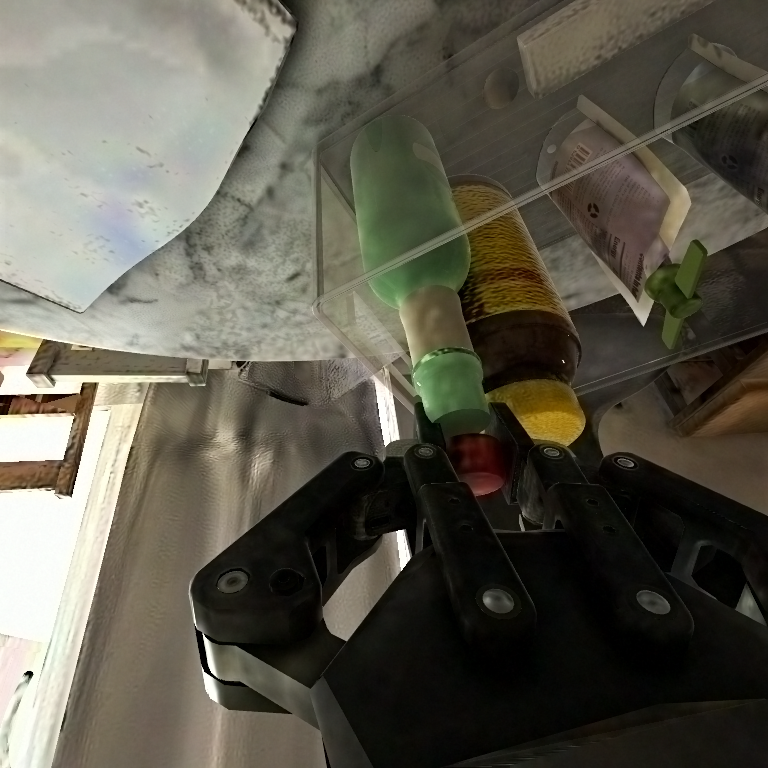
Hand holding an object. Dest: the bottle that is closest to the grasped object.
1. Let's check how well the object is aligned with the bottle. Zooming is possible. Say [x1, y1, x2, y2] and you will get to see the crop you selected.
[410, 400, 530, 520]
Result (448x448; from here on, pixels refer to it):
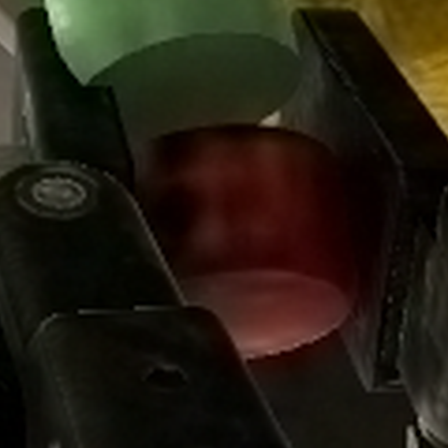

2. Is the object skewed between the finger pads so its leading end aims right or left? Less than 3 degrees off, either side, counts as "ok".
ok
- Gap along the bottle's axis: 5.7 mm
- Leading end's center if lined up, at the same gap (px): (201, 151)
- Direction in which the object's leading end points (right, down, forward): [-0.03, -0.82, 0.58]

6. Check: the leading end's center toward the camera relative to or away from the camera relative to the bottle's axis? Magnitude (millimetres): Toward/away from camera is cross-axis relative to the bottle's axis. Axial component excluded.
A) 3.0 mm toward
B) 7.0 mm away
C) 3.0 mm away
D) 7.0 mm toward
B

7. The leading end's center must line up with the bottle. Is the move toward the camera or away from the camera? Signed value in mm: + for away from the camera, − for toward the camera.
-7.0
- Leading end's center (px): (209, 183)
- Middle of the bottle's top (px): (187, 96)
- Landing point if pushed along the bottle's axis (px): (196, 129)
